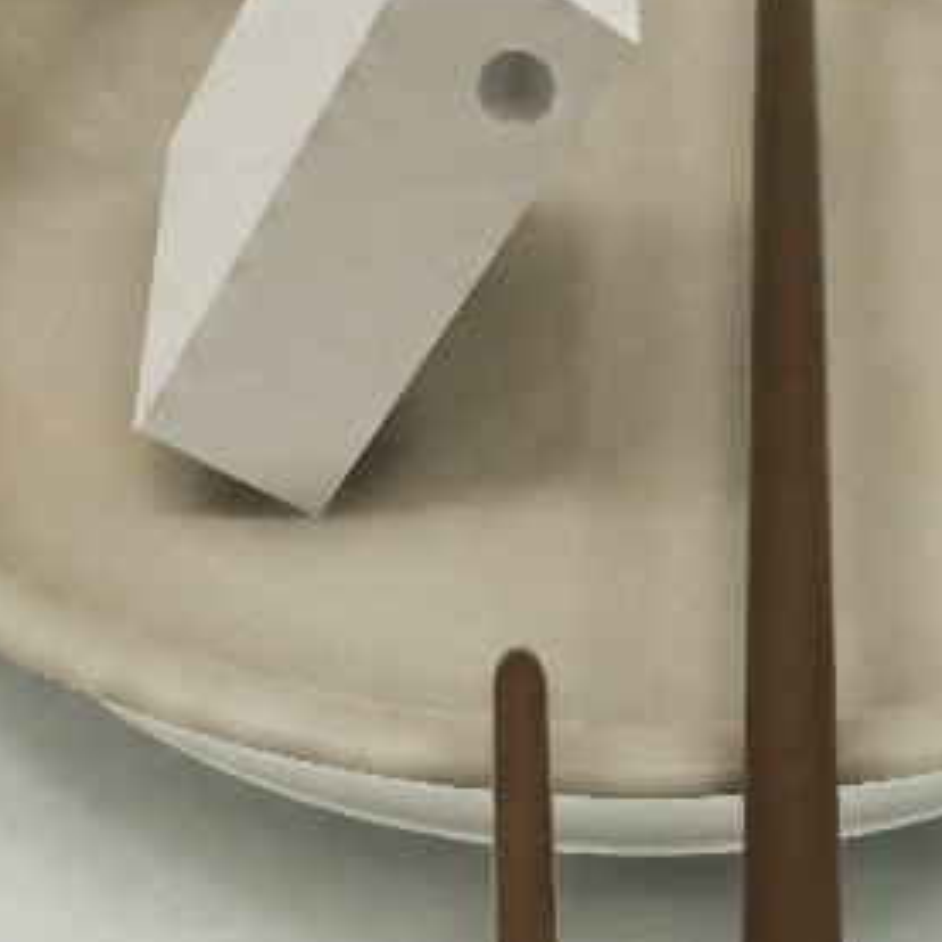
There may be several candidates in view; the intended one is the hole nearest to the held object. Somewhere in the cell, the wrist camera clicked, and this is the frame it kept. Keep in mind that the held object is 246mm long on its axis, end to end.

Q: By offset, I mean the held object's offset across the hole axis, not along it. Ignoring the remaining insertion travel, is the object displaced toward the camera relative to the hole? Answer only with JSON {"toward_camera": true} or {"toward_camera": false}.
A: {"toward_camera": false}

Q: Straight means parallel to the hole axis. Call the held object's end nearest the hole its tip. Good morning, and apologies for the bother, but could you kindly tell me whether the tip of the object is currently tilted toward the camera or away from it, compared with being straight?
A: Toward
